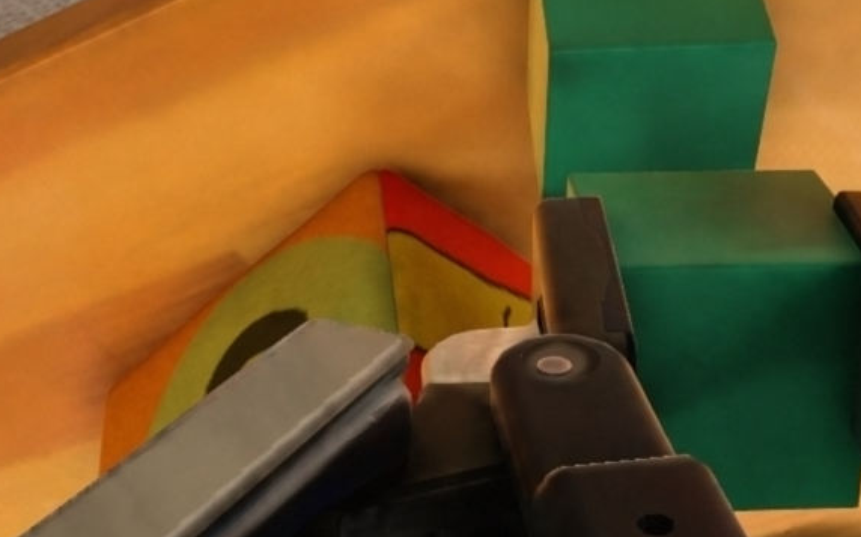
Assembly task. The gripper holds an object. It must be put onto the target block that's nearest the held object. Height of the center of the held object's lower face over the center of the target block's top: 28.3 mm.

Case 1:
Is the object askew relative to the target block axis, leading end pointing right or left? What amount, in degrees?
left, 6°

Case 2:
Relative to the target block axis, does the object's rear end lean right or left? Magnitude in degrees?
right, 6°

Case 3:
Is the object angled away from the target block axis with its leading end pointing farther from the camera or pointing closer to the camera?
farther

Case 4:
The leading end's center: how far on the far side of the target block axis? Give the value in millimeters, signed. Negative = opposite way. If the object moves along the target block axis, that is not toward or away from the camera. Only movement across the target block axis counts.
-0.3

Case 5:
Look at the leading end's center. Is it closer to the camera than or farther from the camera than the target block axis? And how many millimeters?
closer, 0.3 mm

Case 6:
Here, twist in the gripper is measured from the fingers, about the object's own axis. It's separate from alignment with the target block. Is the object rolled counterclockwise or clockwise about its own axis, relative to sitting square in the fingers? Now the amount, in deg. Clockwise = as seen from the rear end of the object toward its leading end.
clockwise, 1°

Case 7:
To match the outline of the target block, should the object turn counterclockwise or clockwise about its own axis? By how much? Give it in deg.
counterclockwise, 2°
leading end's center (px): [683, 284]
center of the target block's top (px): [654, 136]
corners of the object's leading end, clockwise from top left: [567, 172], [815, 167], [792, 389], [559, 394]
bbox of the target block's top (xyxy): [540, 41, 780, 221]
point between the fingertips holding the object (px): [712, 264]
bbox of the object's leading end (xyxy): [559, 167, 815, 394]
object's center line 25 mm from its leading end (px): [726, 377]
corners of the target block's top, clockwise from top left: [547, 50], [780, 41], [749, 213], [540, 221]
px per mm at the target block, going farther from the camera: 5.7
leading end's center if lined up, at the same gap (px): [684, 286]
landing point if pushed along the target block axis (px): [653, 134]
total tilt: 22°
